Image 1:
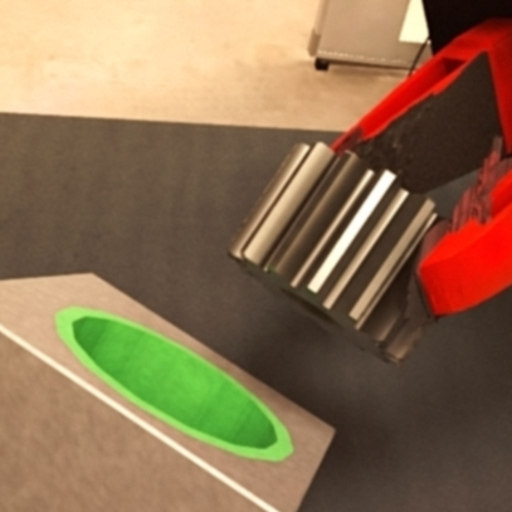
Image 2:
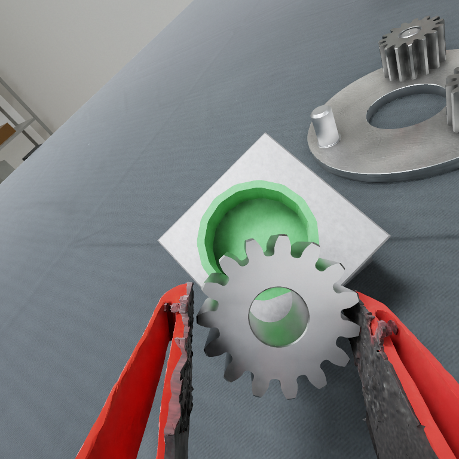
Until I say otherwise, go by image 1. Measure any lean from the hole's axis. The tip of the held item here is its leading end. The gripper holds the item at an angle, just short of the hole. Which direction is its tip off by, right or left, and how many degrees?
Left, 3 degrees
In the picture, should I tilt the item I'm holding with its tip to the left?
No
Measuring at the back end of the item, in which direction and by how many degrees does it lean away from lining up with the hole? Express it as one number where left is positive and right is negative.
-3°
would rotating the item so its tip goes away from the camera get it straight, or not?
yes
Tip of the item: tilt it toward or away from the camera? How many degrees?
Away, 13°
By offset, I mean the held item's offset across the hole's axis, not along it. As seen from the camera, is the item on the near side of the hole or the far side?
far
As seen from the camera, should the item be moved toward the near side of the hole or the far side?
near
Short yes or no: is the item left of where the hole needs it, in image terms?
No
